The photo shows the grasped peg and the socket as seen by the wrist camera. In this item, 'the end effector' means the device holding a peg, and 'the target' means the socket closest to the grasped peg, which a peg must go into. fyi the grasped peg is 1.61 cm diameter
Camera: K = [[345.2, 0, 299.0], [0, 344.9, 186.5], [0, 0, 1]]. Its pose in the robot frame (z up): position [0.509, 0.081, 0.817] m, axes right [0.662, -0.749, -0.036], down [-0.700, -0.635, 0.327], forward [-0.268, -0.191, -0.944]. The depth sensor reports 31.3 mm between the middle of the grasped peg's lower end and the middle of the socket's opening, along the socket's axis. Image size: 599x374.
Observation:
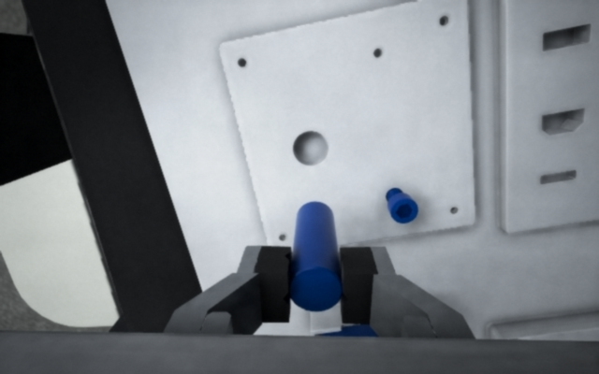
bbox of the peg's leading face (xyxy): [296, 200, 334, 235]
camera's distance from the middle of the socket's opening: 17.1 cm
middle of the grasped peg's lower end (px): [315, 218]
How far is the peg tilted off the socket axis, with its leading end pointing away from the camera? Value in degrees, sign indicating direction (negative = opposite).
-1
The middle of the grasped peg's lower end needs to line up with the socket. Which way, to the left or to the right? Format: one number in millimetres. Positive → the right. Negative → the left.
-2.0
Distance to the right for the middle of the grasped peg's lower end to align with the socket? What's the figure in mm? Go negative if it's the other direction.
-2.0
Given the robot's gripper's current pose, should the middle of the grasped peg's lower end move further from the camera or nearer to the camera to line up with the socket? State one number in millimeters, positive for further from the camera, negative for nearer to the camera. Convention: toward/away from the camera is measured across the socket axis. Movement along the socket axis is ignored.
-23.2
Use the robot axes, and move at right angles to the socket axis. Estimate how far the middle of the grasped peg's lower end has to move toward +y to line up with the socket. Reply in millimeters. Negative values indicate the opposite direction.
+17.0
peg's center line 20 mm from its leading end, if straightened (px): [315, 240]
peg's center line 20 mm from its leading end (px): [315, 241]
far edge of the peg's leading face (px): [315, 235]
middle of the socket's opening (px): [310, 148]
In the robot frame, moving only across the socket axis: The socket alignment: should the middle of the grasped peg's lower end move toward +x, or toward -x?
+x
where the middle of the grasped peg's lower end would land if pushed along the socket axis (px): [314, 193]
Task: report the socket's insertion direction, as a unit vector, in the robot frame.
[0.00, 0.00, -1.00]
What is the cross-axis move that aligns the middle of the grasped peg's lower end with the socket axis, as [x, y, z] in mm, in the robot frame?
[15.9, 17.0, 0.0]
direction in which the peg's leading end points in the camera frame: [0.04, -0.35, 0.94]
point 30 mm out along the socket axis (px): [310, 165]
